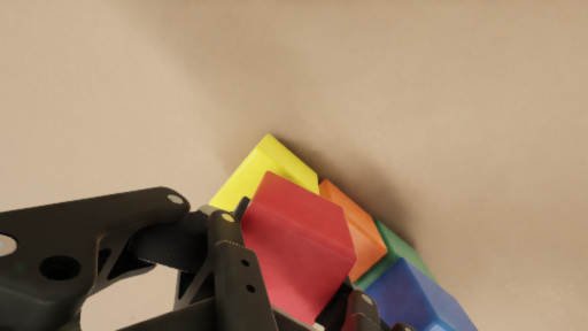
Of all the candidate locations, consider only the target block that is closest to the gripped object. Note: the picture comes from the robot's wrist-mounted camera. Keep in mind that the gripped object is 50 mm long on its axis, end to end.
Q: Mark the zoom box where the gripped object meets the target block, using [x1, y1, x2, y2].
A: [150, 31, 450, 331]
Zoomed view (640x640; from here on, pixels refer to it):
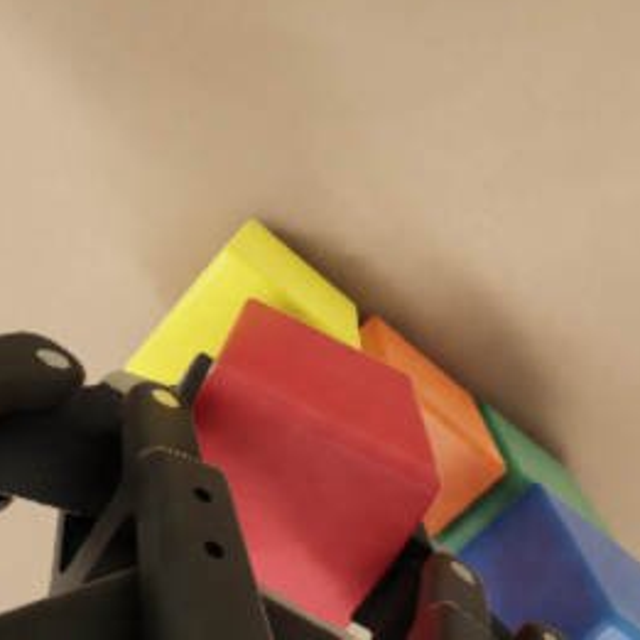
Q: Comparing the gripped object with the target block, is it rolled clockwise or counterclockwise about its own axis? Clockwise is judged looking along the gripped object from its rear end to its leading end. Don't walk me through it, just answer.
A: Counterclockwise
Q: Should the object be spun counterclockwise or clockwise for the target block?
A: Clockwise
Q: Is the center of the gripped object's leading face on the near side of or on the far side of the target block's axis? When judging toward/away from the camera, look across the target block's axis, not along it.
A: Far side
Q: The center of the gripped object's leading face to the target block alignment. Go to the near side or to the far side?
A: Near side
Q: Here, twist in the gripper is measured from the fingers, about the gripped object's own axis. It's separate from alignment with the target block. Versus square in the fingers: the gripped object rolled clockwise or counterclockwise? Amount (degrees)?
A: 6° counterclockwise
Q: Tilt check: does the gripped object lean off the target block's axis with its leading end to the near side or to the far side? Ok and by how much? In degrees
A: 0°
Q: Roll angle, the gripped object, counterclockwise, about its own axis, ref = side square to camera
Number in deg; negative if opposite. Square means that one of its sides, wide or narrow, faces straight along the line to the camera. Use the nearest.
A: -19
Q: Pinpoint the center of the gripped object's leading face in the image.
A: [290, 408]
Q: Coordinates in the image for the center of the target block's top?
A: [240, 365]
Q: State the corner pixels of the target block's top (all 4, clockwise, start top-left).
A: [227, 244], [363, 359], [253, 473], [121, 371]
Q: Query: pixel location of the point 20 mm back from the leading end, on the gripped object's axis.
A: [284, 447]
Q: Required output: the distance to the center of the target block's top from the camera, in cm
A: 16.7 cm
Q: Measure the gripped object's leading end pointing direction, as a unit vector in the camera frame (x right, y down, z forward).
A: [0.05, -0.27, 0.96]
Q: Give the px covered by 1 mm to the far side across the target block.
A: 3.2
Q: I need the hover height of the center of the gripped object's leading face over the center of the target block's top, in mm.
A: 6.2
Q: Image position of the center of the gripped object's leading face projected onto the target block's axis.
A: [237, 374]
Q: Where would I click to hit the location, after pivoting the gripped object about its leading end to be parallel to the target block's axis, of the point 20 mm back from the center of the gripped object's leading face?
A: [284, 446]
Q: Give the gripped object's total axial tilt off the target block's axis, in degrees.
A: 0
